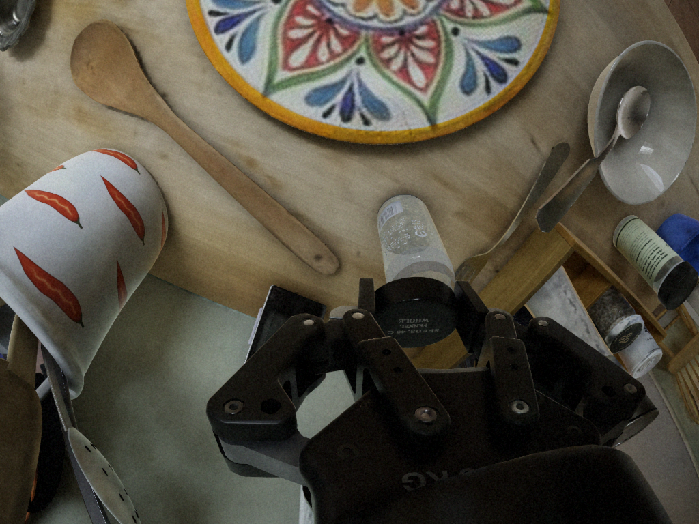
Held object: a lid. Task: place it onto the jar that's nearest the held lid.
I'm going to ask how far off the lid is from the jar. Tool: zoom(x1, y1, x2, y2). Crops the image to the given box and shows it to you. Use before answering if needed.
zoom(310, 190, 490, 370)
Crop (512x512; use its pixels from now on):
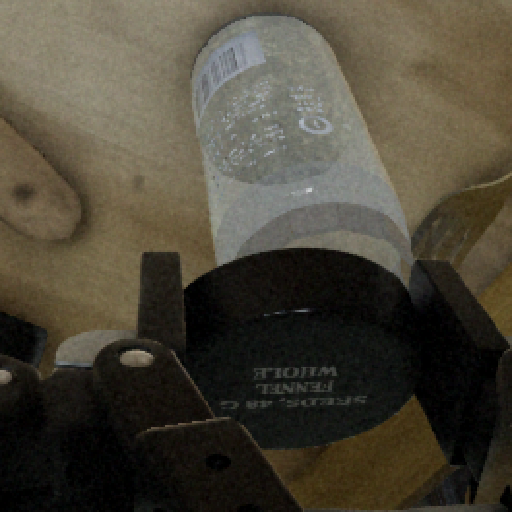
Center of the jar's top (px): [327, 301]
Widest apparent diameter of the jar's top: 189 px
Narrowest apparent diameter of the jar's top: 136 px
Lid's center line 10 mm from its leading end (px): [293, 374]
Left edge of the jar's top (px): [235, 324]
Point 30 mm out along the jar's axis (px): [354, 405]
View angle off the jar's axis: 44 degrees
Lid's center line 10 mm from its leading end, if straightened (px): [297, 367]
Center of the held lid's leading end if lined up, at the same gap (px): [346, 372]
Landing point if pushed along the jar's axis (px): [273, 257]

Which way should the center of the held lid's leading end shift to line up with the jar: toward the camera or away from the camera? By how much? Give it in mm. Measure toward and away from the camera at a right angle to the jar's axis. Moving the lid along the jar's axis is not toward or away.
Away, 15.7 mm

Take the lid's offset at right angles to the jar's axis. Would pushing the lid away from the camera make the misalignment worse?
No

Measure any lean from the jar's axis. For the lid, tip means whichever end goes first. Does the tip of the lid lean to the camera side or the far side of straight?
It leans to the camera side, by 9°.

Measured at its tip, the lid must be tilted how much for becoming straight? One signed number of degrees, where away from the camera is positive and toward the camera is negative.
+9°

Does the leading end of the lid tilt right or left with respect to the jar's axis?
Right

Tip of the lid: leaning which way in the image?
Right
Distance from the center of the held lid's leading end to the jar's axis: 18.0 mm
